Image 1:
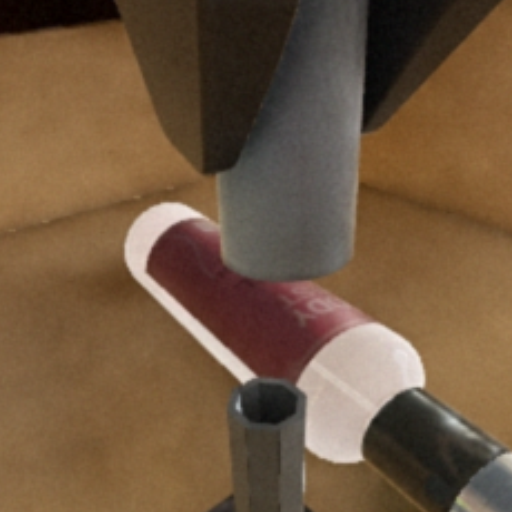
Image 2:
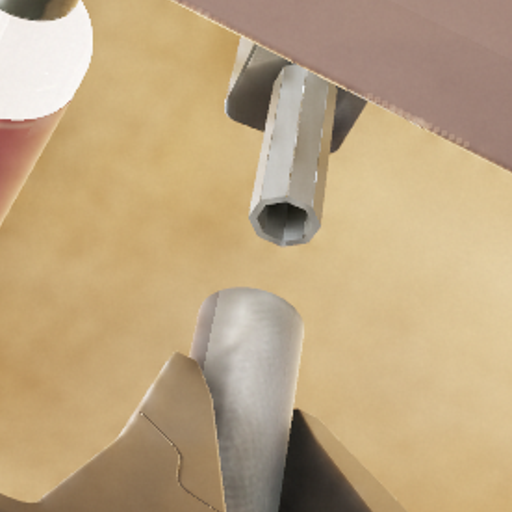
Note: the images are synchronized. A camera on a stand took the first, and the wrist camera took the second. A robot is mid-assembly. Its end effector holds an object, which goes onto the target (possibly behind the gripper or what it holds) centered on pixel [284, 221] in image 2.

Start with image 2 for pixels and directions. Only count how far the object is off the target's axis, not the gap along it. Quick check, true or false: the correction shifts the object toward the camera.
False
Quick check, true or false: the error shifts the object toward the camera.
True
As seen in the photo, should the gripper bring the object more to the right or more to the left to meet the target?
It should bring it more to the right.
